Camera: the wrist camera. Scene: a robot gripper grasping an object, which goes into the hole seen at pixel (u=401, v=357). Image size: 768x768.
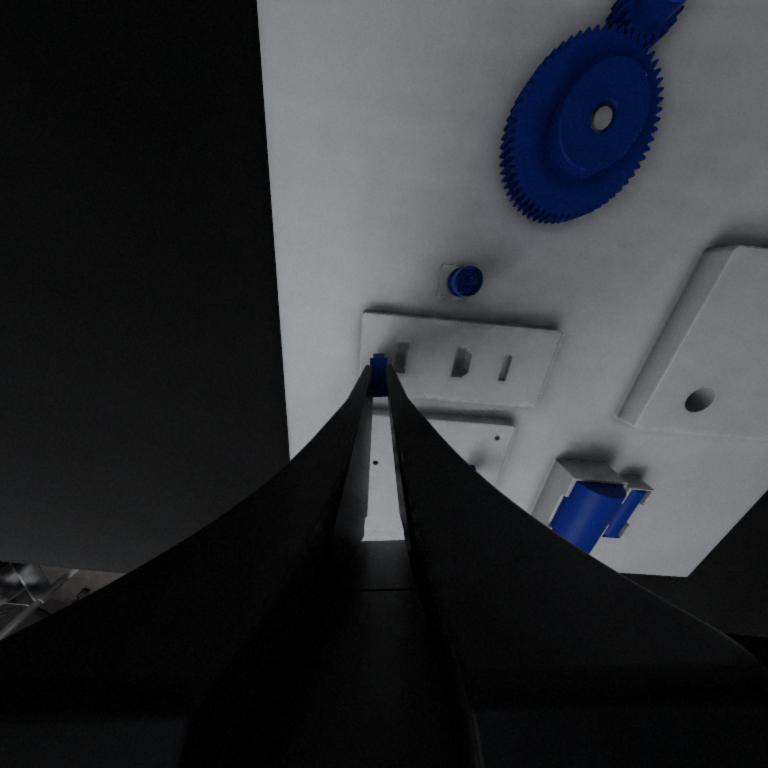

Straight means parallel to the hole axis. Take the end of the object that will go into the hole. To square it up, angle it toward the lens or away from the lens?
Away from the lens

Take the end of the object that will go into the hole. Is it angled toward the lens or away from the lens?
Toward the lens

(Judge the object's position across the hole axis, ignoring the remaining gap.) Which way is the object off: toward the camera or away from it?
Away from the camera, 4 mm.

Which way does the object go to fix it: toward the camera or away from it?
Toward the camera, 4 mm.

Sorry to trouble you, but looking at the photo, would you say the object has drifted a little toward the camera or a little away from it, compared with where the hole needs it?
away

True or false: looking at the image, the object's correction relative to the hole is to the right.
True

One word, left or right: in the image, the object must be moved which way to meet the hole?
right

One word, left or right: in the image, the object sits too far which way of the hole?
left

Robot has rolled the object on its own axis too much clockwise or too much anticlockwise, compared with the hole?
anticlockwise

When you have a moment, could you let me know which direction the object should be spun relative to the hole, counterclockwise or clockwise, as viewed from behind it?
Clockwise

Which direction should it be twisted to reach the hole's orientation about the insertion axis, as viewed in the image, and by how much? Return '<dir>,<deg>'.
clockwise,8
